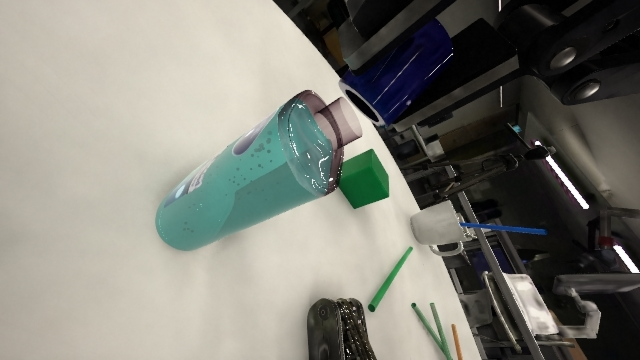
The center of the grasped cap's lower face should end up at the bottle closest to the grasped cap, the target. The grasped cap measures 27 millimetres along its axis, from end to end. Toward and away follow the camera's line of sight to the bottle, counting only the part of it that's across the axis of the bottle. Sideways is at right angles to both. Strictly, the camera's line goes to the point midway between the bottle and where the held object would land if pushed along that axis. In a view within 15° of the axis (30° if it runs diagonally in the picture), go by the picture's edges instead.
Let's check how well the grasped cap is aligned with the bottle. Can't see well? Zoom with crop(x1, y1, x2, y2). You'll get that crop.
crop(240, 0, 490, 250)
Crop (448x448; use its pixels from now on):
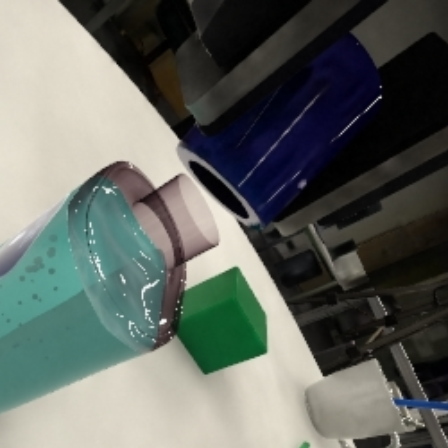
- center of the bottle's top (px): (154, 235)
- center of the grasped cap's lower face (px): (218, 190)
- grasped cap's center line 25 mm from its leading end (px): (319, 79)
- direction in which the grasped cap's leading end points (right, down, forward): [-0.67, 0.72, 0.17]
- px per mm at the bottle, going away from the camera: 1.8
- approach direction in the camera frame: [-0.80, 0.37, 0.47]

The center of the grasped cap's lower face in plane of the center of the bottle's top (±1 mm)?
no
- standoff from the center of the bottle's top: 14.8 mm
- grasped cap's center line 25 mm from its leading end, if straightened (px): (361, 106)
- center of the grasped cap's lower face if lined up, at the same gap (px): (220, 198)
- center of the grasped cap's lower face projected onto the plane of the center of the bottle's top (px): (153, 228)

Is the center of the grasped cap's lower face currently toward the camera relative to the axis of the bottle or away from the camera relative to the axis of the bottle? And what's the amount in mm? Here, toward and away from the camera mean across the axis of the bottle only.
away, 1.4 mm

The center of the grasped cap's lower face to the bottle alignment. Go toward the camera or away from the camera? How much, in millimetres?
toward, 1.4 mm

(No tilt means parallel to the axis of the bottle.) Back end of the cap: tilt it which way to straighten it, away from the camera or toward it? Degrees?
Toward the camera, 21.6°

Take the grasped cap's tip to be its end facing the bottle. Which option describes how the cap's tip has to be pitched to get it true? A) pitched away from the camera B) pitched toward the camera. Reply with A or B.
A

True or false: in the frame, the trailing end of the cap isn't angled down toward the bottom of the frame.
True
